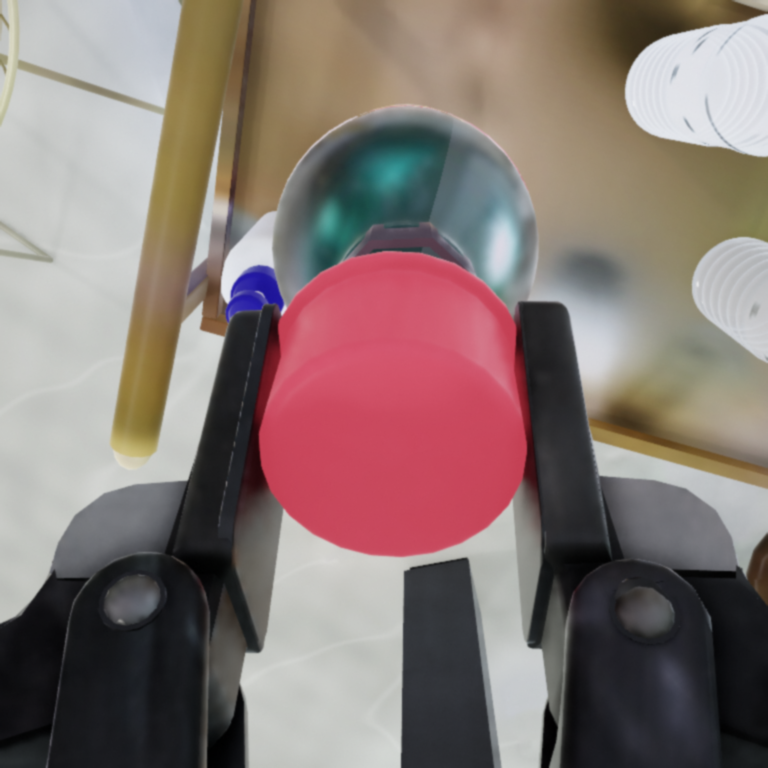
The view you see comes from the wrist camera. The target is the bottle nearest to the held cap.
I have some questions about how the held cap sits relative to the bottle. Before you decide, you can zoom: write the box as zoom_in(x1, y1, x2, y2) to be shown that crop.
zoom_in(220, 200, 570, 550)
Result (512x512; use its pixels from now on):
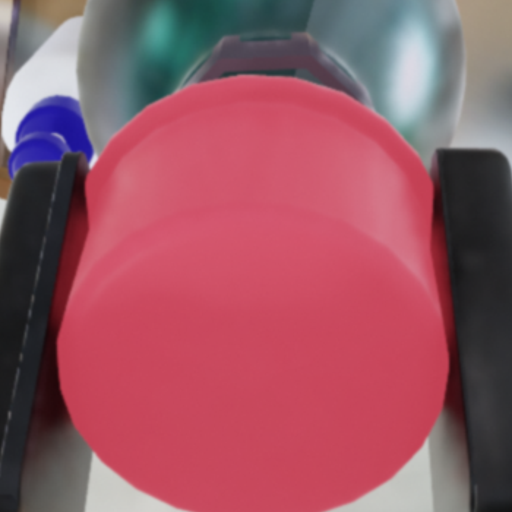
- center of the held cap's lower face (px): (259, 242)
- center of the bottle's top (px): (270, 166)
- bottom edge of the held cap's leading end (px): (259, 387)
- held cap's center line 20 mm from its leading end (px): (251, 378)
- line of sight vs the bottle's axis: 15°
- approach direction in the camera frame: [0.03, -0.34, 0.94]
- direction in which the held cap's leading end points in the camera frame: [0.04, -0.53, 0.84]

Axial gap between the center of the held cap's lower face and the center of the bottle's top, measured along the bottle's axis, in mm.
Can't tell exactly when looking along the axis: probably 22 to 36 mm. A look from the side would help.
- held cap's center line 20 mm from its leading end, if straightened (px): (253, 328)
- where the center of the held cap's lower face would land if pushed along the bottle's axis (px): (263, 165)

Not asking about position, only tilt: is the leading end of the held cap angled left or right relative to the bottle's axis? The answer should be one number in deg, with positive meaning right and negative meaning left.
+1

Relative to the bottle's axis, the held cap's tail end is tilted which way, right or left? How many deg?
left, 1°

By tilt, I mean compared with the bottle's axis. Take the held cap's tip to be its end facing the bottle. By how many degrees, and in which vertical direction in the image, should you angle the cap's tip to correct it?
12° down

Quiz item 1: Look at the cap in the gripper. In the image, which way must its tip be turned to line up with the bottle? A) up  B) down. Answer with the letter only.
B
